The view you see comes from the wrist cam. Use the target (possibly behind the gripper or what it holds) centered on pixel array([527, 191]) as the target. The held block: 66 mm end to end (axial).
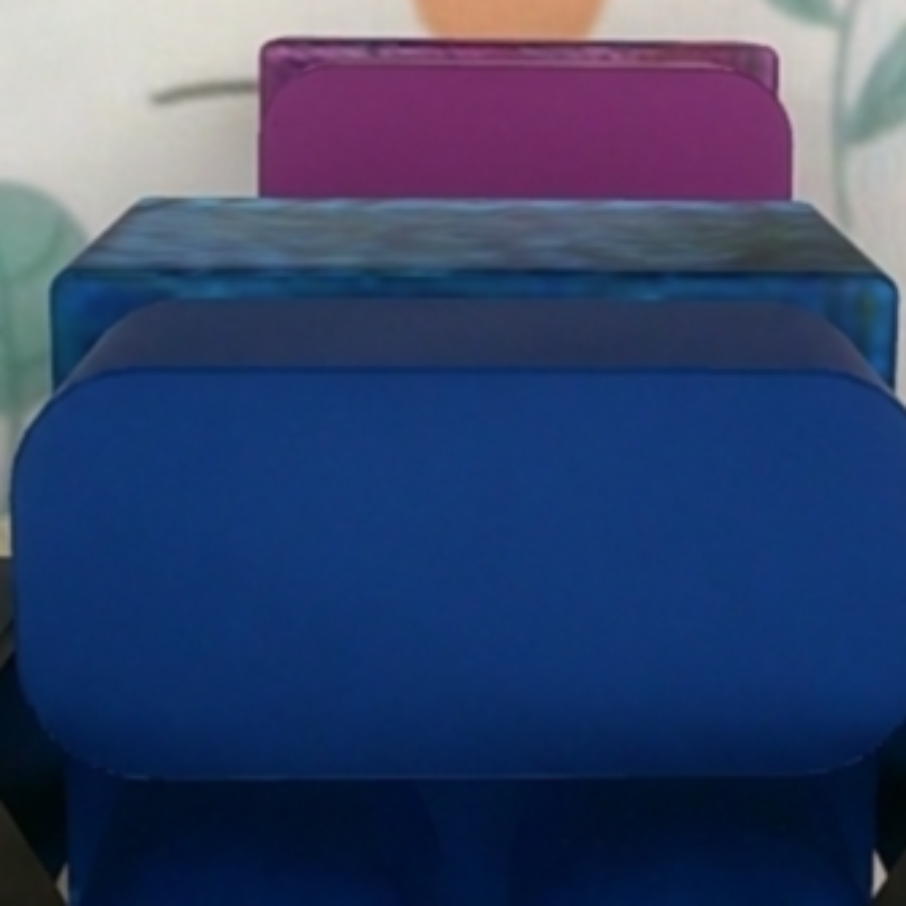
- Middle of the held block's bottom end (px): (475, 530)
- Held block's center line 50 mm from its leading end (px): (476, 759)
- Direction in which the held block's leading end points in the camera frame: [-0.05, -0.18, 0.98]
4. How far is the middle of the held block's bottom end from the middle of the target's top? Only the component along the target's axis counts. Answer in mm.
Can't tell exactly when looking along the axis: roughly 24 to 47 mm. A side view would settle it.
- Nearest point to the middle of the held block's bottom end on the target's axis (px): (543, 232)
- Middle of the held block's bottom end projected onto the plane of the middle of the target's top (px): (470, 441)
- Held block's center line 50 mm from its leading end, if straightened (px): (485, 728)
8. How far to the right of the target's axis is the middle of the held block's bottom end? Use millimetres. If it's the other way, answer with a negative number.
-6
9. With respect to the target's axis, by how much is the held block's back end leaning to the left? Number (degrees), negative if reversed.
1
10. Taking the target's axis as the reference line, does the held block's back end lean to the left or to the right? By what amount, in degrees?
Left, 1°
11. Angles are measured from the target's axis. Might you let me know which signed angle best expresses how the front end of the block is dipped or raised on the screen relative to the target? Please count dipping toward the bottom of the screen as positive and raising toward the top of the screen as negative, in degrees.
-3°
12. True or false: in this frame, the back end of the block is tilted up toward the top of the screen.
False
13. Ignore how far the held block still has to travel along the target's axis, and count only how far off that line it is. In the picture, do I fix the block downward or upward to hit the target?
Fix it upward in the picture.
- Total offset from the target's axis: 29 mm
